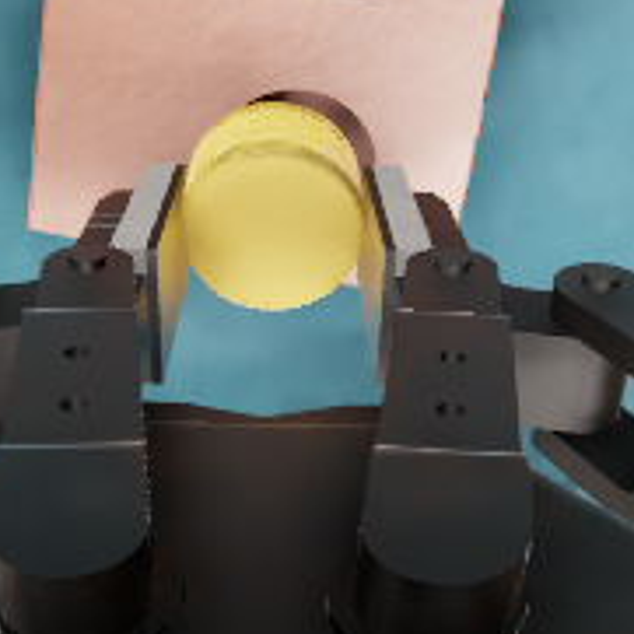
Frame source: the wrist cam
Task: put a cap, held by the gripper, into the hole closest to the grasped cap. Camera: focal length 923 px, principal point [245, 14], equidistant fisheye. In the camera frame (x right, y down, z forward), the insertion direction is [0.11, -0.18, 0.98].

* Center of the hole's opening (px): [295, 168]
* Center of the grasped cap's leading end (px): [273, 183]
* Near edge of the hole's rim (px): [310, 90]
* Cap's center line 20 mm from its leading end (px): [272, 232]
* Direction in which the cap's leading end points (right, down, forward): [0.04, -0.21, 0.98]
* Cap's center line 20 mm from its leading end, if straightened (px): [263, 228]
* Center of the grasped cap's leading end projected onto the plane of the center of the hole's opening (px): [279, 157]
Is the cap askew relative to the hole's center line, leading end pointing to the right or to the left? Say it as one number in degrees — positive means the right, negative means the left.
-4
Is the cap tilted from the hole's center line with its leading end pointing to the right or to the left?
Left
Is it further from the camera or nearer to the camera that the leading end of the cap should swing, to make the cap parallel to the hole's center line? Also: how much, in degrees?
Further, 1 degree
